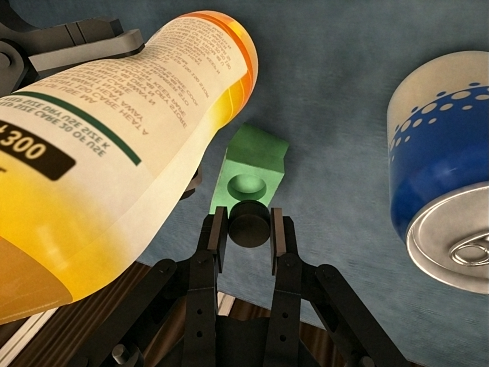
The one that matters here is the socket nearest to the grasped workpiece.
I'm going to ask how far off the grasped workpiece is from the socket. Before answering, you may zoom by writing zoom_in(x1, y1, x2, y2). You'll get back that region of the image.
zoom_in(180, 170, 300, 290)
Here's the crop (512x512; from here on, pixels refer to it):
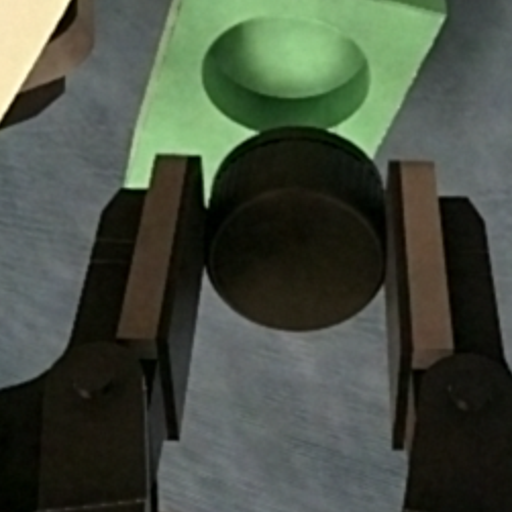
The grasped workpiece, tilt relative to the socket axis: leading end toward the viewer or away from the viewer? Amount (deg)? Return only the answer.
15 deg away
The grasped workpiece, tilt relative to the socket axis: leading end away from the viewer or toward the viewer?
away
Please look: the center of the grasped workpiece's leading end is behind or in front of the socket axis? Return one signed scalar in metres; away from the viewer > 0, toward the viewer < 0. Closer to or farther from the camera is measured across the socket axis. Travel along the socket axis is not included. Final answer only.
+0.0015
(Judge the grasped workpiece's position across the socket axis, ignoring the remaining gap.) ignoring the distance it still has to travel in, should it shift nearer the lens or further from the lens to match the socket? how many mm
nearer the lens, 1.5 mm
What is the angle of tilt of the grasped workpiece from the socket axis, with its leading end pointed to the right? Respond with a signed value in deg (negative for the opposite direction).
-1
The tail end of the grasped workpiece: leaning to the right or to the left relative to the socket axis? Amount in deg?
1 deg right
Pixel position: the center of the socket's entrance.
(285, 78)
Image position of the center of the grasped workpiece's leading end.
(297, 199)
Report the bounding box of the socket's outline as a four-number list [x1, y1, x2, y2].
[201, 14, 370, 136]
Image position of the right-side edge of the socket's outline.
(370, 83)
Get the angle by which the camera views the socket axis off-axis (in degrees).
44
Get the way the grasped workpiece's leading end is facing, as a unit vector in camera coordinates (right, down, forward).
[0.02, -0.47, 0.88]
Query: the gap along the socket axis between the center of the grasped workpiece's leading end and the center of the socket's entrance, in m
0.0269
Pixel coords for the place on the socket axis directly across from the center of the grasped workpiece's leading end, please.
(278, 192)
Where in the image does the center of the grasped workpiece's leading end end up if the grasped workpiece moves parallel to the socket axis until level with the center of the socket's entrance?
(303, 85)
